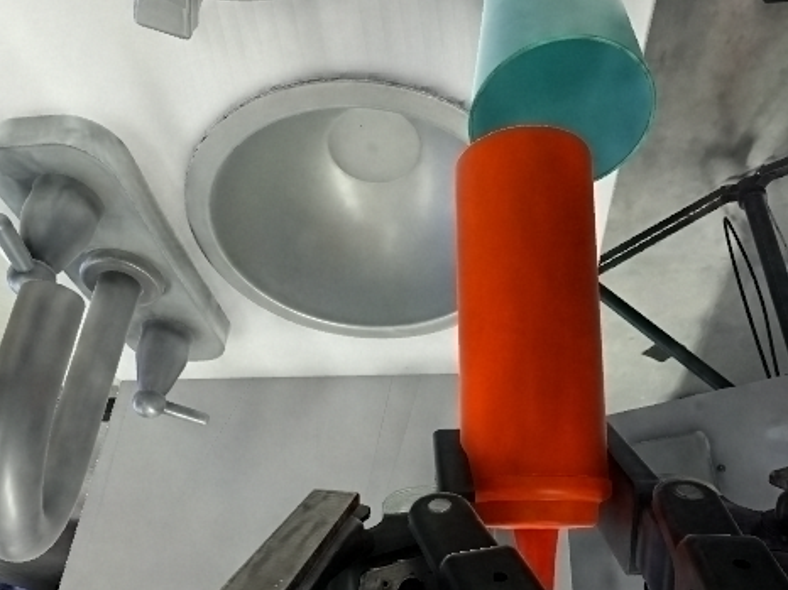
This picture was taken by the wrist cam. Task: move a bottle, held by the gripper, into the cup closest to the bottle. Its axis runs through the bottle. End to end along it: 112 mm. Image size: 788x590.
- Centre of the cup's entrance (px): [559, 123]
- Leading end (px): [522, 164]
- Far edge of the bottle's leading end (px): [527, 198]
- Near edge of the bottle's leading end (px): [515, 123]
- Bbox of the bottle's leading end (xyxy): [455, 122, 591, 198]
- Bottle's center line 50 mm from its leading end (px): [528, 348]
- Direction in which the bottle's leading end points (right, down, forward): [0.00, -0.98, 0.21]
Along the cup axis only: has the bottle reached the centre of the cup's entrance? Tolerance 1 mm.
No
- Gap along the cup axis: 13.3 mm
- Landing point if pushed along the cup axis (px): [520, 130]
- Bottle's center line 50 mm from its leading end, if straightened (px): [531, 321]
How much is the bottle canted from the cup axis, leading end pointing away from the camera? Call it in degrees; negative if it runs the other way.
-16.7
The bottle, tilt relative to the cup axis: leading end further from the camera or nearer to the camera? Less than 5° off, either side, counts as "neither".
Nearer
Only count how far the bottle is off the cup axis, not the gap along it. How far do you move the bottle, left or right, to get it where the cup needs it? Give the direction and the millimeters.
10.4 mm right
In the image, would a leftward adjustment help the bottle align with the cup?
No
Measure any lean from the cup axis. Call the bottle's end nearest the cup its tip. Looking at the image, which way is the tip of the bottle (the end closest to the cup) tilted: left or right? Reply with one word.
right
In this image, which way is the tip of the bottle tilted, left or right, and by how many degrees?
Right, 1.8 degrees
